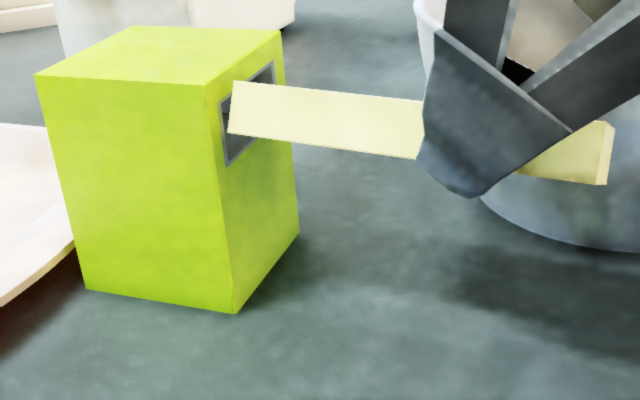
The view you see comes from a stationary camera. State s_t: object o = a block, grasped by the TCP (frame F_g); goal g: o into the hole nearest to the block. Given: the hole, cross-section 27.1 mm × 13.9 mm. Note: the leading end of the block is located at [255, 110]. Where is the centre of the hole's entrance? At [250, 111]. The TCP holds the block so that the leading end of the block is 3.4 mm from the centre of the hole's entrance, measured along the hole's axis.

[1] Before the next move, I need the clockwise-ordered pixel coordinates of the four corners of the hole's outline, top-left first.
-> [220, 103], [271, 64], [276, 117], [228, 162]
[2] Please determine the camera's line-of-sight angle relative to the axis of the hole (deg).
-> 64°
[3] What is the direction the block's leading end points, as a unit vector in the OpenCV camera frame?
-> [-0.90, -0.16, 0.40]
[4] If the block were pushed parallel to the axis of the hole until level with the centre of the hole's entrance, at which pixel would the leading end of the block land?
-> [242, 109]
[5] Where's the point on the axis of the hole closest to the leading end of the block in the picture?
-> [263, 112]
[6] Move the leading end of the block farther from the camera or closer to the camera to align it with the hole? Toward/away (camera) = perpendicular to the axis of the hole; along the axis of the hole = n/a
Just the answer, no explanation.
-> Farther
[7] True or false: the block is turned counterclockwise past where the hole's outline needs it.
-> False
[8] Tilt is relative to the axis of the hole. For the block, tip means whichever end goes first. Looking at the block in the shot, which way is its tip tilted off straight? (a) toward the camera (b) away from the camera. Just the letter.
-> b
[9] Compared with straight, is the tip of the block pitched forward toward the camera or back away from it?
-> The tip is pitched back away from the camera.
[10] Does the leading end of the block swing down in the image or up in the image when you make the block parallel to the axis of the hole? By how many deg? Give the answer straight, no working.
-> Down, 3°
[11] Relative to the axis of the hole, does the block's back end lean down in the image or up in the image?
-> Down
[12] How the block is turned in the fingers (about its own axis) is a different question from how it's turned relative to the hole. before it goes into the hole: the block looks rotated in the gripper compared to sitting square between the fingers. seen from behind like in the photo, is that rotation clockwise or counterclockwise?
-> clockwise
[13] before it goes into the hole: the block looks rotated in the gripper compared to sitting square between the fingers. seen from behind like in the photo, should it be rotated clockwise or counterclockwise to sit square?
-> counterclockwise
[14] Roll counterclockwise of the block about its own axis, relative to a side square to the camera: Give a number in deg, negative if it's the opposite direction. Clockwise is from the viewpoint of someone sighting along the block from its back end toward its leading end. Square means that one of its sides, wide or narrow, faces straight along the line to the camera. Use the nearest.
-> -1
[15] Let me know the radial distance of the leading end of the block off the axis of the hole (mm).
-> 5 mm
